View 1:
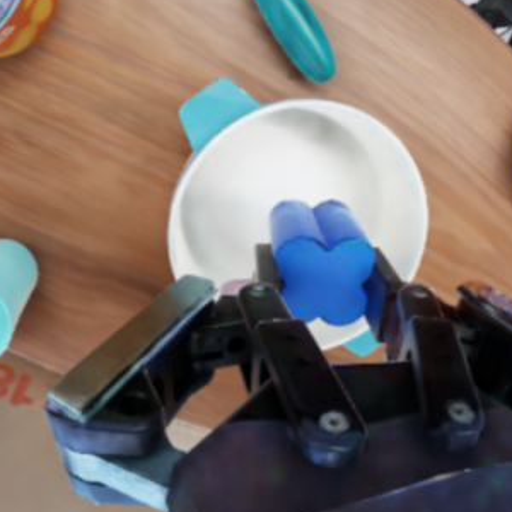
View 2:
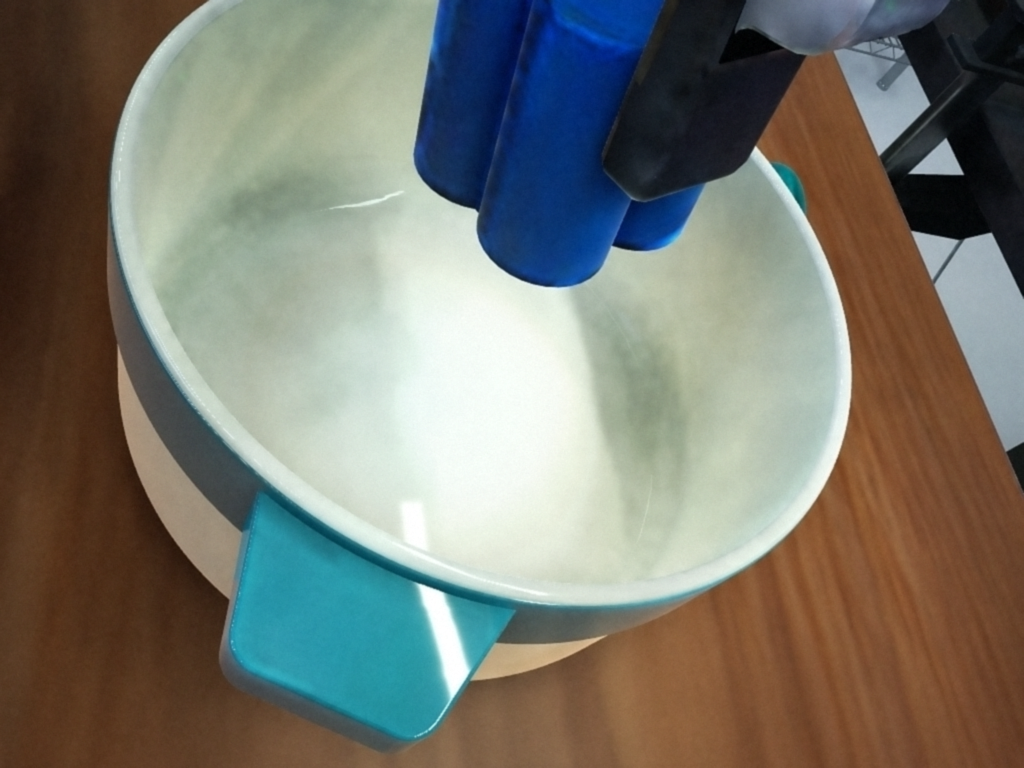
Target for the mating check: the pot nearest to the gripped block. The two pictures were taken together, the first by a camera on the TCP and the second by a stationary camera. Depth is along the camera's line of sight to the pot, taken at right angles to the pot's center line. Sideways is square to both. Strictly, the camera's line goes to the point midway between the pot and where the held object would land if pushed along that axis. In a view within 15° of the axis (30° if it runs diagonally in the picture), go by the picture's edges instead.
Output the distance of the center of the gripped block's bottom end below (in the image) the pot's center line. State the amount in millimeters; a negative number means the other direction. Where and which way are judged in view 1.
-2.5
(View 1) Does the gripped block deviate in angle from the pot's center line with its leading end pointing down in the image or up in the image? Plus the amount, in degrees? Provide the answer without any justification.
up, 5°
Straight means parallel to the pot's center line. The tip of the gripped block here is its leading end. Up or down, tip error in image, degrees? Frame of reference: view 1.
Up 5°
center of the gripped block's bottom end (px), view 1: [309, 238]
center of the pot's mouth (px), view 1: [308, 239]
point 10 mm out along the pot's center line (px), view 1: [315, 247]
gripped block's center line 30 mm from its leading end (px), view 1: [319, 271]
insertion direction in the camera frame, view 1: [-0.12, -0.34, 0.93]
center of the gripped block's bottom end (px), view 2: [550, 186]
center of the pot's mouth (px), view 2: [529, 222]
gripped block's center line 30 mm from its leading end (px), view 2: [607, 16]
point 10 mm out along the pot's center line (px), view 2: [554, 180]
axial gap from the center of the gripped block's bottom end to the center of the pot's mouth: 5.9 mm
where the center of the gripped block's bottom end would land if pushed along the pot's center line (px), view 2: [535, 211]
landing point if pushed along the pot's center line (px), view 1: [305, 234]
